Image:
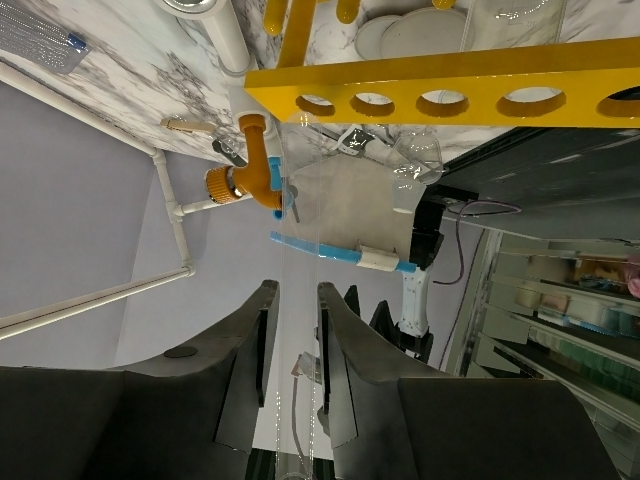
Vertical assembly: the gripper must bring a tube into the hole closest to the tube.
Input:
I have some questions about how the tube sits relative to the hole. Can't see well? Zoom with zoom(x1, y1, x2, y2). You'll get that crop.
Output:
zoom(190, 0, 430, 240)
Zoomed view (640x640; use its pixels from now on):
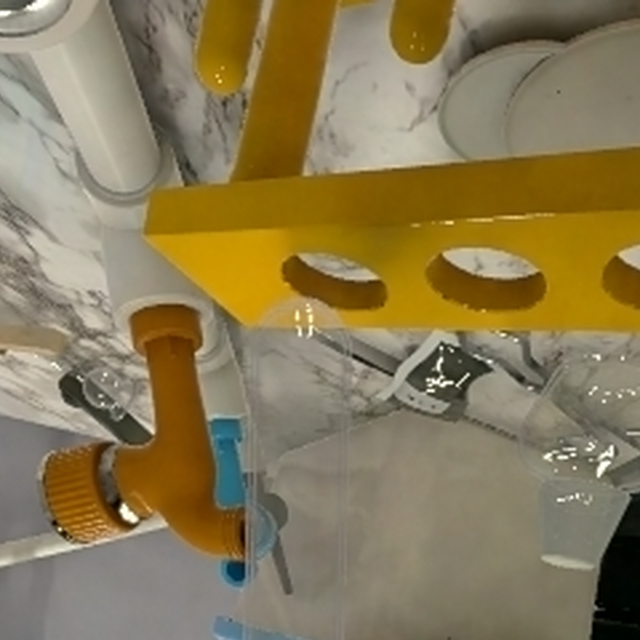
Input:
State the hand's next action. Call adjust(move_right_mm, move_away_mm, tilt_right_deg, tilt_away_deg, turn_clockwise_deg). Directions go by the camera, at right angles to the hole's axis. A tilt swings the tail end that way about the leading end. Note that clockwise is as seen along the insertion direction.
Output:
adjust(5.4, 6.3, -11, 0, 0)
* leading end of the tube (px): [302, 301]
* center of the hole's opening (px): [334, 284]
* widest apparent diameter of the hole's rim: 109 px
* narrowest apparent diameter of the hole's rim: 50 px
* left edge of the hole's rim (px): [280, 269]
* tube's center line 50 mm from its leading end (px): [295, 560]
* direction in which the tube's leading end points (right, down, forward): [0.03, -1.00, -0.03]
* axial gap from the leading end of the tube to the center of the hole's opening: 7.7 mm
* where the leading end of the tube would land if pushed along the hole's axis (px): [311, 262]
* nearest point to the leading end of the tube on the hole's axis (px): [326, 321]
